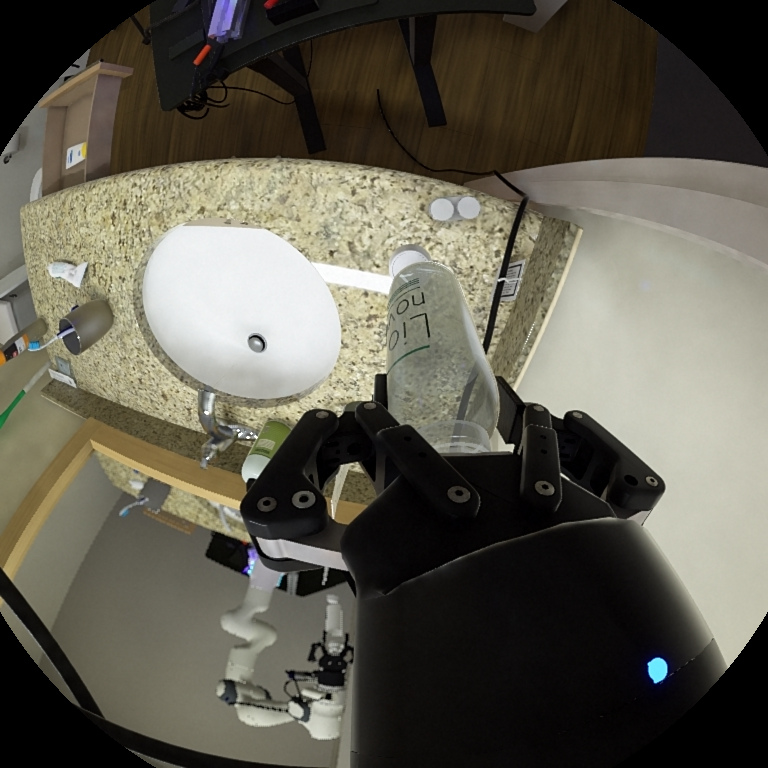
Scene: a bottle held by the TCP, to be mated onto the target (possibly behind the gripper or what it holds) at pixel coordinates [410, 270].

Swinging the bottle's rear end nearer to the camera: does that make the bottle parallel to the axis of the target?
Yes
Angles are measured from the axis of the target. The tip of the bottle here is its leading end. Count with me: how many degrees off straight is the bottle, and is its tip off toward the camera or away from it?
15 degrees, toward the camera.
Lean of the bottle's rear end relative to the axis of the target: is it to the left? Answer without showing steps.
No
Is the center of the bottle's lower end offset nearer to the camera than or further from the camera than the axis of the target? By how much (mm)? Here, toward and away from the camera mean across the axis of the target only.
16 mm further
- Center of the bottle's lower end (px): (424, 291)
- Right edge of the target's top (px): (431, 268)
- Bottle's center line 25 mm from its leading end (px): (428, 310)
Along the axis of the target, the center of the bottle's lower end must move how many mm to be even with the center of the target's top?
Can't tell exactly from nearly end-on: probably 0 to 20 mm. A look from the side would help.
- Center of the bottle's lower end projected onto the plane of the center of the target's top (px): (424, 288)
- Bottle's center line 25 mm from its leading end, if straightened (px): (426, 302)
